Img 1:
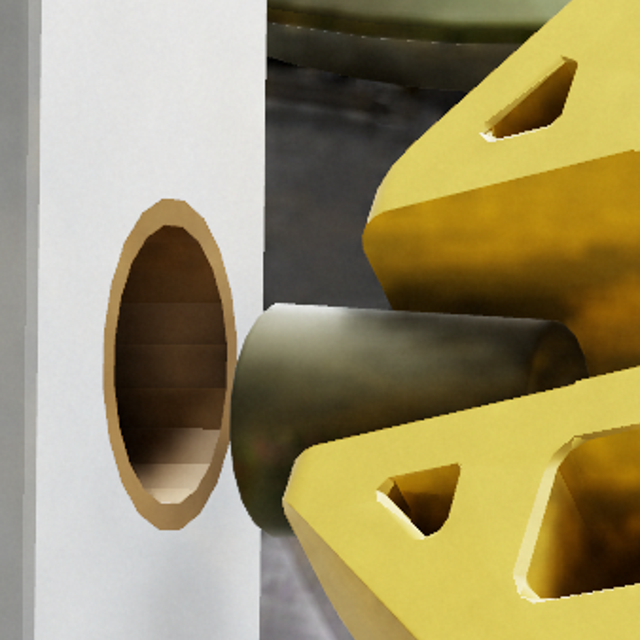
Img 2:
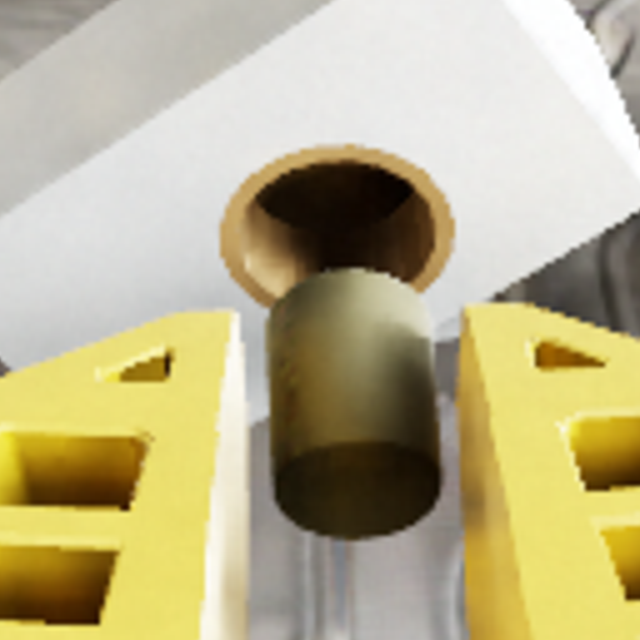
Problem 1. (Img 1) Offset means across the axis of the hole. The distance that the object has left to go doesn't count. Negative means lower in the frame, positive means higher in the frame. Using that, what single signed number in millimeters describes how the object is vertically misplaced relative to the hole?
-3 mm

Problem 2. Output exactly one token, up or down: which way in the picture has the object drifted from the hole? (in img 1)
down

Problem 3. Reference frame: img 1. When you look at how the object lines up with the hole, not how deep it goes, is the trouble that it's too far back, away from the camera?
Yes

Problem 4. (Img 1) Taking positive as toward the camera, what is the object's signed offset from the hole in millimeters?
-6 mm
